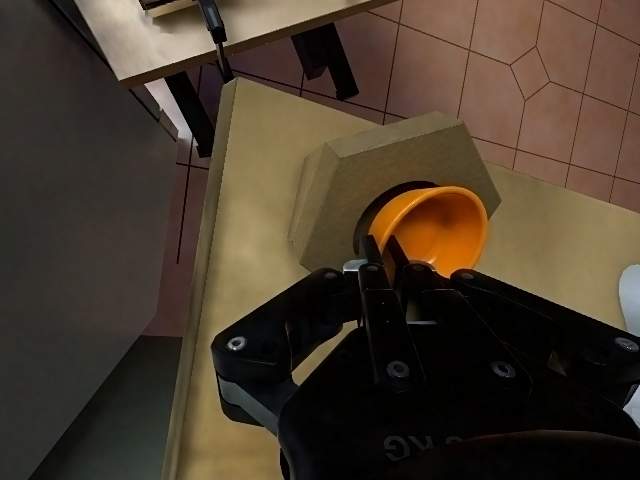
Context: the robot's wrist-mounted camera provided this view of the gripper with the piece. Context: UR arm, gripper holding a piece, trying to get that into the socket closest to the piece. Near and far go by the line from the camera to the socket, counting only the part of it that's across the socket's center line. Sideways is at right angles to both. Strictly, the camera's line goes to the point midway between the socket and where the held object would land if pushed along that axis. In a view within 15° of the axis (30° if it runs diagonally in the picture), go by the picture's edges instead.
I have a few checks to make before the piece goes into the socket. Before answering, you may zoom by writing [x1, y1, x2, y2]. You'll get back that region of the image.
[300, 140, 530, 370]
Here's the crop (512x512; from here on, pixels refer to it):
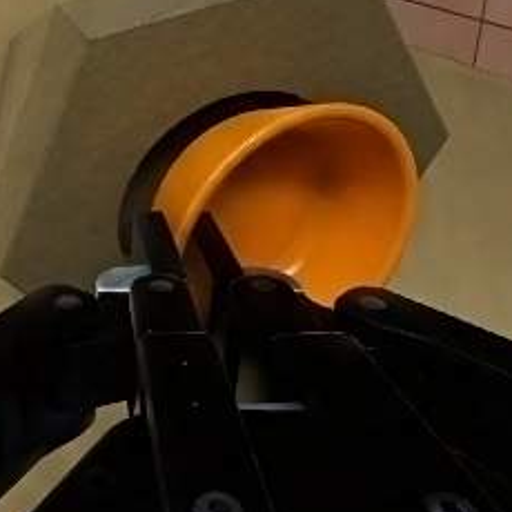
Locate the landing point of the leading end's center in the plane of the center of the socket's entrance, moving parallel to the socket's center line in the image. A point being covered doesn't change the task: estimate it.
(226,199)
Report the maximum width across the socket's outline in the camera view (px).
250 px
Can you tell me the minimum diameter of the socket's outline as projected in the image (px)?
177 px
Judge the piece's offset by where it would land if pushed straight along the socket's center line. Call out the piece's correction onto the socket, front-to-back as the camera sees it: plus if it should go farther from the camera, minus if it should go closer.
+3.2 mm
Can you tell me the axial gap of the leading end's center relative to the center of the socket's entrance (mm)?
6.2 mm
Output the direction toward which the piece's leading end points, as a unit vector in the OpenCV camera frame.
[-0.35, -0.41, 0.84]
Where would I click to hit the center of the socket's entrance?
(232,204)
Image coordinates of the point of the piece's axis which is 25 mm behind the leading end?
(293,247)
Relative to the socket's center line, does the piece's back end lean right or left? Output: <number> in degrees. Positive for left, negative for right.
-10
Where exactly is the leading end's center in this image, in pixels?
(236,210)
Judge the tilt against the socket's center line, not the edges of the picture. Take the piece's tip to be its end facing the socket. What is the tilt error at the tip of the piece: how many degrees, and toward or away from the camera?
2° away from the camera
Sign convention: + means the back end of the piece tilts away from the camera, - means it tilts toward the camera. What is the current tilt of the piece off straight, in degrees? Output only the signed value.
-2
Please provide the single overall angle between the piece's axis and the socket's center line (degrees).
10°
